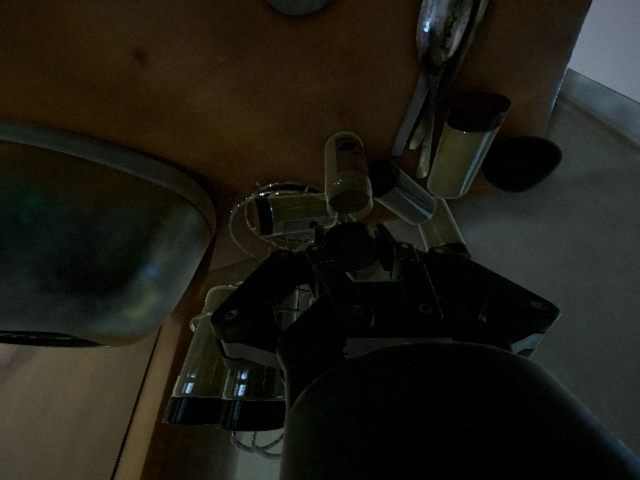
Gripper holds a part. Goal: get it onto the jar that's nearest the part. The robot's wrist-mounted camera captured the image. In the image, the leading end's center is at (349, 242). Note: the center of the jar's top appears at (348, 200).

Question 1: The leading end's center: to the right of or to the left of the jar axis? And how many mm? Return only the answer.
left, 3.0 mm
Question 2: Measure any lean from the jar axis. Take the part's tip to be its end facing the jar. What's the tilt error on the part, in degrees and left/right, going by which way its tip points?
3° left
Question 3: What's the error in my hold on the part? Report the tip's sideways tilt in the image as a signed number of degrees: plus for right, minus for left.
-3°
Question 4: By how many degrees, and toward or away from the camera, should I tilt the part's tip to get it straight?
10 degrees, toward the camera.
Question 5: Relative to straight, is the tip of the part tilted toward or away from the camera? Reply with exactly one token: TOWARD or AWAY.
AWAY
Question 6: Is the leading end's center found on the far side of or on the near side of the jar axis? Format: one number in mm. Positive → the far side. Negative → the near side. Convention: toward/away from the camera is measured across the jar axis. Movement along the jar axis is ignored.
+1.8
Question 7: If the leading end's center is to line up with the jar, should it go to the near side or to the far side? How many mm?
near side, 1.8 mm
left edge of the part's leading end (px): (322, 246)
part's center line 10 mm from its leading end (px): (351, 252)
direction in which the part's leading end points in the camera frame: [-0.02, -0.71, 0.70]
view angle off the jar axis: 45°
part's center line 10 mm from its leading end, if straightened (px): (350, 253)
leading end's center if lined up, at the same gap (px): (353, 241)
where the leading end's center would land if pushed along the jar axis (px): (345, 202)
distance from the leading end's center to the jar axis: 3.5 mm
